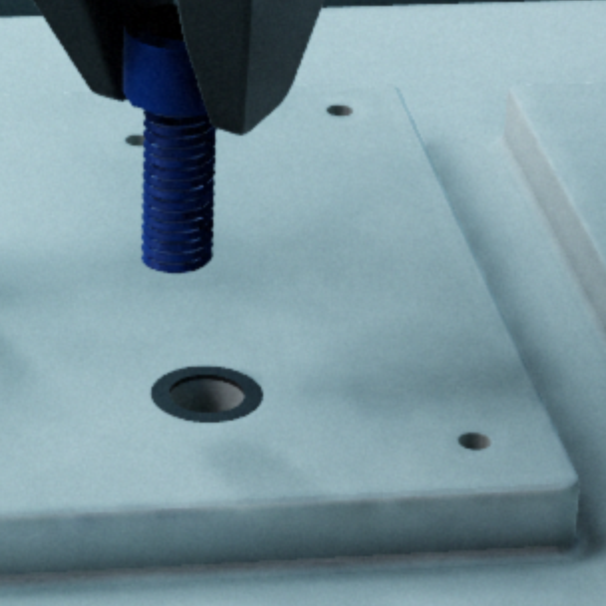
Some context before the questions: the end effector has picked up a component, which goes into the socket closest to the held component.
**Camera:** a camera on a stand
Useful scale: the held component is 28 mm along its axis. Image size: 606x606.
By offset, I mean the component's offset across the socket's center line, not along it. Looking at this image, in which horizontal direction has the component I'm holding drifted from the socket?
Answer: To the left.

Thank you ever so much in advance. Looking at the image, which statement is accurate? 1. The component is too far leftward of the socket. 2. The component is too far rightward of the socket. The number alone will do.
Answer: 1

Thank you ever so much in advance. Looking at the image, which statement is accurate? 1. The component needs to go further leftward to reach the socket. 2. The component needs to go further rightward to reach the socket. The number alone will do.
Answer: 2
